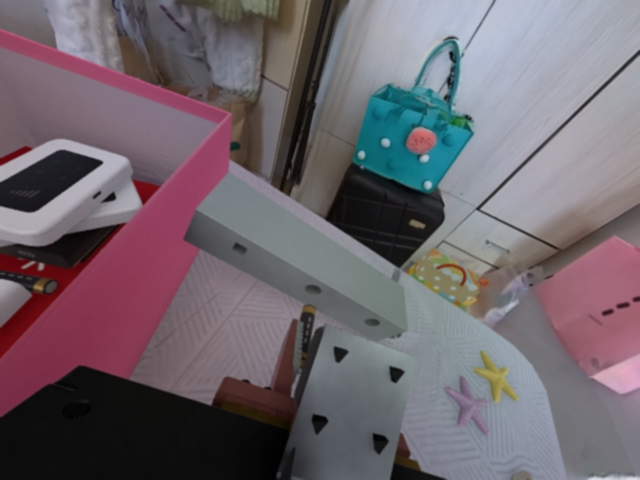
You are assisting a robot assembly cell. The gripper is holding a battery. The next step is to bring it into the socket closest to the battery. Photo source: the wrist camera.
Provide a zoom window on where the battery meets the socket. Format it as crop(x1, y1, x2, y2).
crop(250, 260, 370, 380)
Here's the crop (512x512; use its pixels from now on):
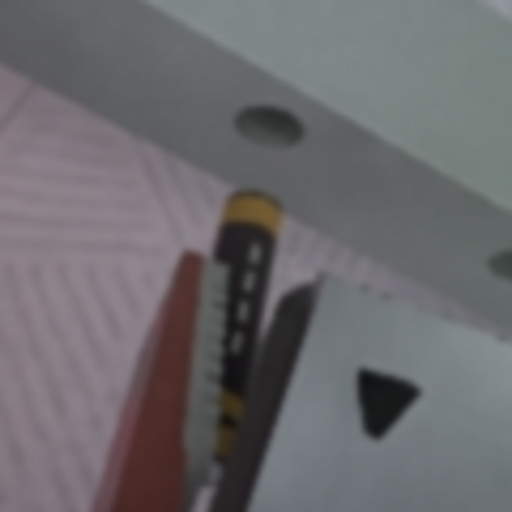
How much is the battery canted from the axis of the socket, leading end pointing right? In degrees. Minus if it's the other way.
0
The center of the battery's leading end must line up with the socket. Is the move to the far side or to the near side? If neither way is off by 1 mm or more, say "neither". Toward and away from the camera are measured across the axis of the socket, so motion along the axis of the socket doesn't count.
Far side
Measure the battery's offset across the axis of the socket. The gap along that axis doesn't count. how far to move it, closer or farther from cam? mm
farther, 5.0 mm
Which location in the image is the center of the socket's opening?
[269, 127]
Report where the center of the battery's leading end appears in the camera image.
[253, 208]
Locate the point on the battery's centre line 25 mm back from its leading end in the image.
[224, 344]
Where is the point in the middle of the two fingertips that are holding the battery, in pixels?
[231, 330]
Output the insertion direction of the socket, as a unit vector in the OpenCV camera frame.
[0.16, -0.69, 0.70]
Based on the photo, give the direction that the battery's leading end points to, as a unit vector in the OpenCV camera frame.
[0.15, -0.61, 0.78]
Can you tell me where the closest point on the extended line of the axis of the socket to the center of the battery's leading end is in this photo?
[248, 221]
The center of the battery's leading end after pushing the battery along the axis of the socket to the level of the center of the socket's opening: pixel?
[274, 113]
